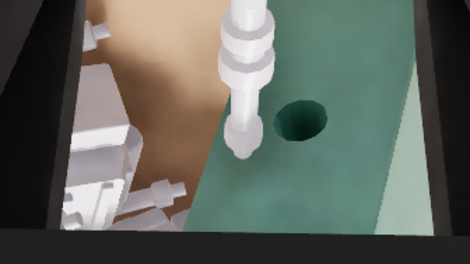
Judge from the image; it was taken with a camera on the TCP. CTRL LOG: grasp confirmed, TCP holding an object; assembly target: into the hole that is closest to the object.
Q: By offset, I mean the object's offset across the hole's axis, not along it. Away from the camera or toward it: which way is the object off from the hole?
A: toward
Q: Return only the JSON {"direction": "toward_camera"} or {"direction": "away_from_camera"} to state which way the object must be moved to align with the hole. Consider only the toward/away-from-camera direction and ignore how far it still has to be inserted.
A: {"direction": "away_from_camera"}
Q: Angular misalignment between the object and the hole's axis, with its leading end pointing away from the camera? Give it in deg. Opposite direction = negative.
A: 6
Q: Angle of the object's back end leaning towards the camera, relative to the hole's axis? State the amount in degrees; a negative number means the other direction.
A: 6
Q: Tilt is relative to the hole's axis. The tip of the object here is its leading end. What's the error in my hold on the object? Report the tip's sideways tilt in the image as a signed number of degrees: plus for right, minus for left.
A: -12°
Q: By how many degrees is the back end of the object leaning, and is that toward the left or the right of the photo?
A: 12°, toward the right.
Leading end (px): (242, 151)
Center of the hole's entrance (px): (300, 120)
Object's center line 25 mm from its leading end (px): (248, 5)
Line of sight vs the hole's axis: 44°
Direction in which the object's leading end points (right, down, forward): [-0.03, 0.74, 0.67]
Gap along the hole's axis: 3 mm
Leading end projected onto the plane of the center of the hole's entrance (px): (248, 168)
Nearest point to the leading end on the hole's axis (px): (295, 102)
